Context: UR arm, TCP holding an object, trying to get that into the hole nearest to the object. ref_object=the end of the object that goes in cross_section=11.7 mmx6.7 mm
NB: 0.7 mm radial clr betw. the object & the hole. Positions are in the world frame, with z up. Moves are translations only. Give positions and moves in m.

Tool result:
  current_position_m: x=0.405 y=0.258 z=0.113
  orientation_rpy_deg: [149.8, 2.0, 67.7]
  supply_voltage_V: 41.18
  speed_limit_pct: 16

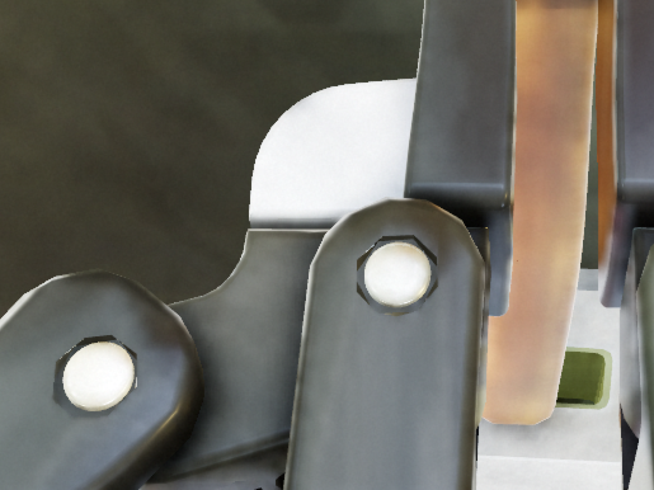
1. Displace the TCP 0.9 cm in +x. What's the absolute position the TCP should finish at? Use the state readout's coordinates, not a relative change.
x=0.414 y=0.258 z=0.113
